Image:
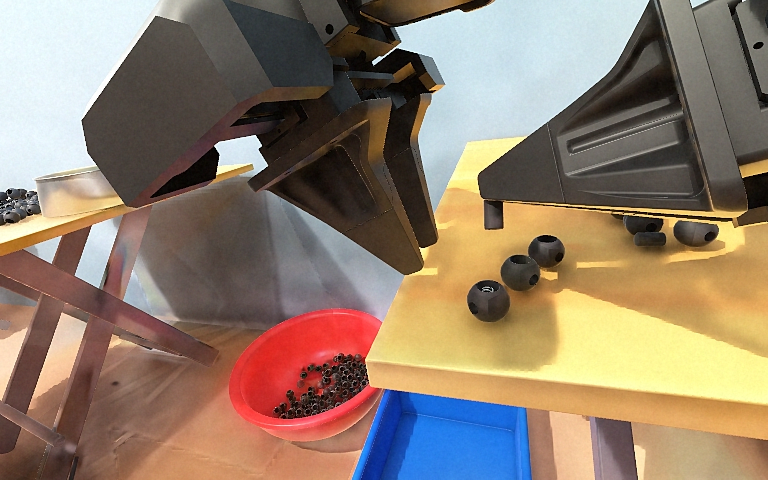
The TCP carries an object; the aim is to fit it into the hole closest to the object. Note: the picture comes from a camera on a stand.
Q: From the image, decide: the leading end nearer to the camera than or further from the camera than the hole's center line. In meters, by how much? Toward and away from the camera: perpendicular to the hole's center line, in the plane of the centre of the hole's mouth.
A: Further, 0.0081 m
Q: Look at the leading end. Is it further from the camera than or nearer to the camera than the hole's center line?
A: Further
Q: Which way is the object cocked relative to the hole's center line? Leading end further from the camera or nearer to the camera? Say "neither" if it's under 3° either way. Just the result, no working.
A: Nearer
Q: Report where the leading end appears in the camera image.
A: (493, 229)
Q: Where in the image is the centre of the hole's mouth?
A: (488, 286)
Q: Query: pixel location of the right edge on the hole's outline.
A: (499, 286)
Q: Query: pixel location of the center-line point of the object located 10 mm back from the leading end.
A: (493, 205)
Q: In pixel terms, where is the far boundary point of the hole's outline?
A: (488, 280)
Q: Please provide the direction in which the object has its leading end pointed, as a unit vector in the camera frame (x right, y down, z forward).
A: [0.02, 1.00, -0.03]
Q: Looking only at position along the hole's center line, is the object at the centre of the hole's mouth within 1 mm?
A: No
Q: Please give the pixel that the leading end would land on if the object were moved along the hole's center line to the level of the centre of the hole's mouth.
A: (494, 276)
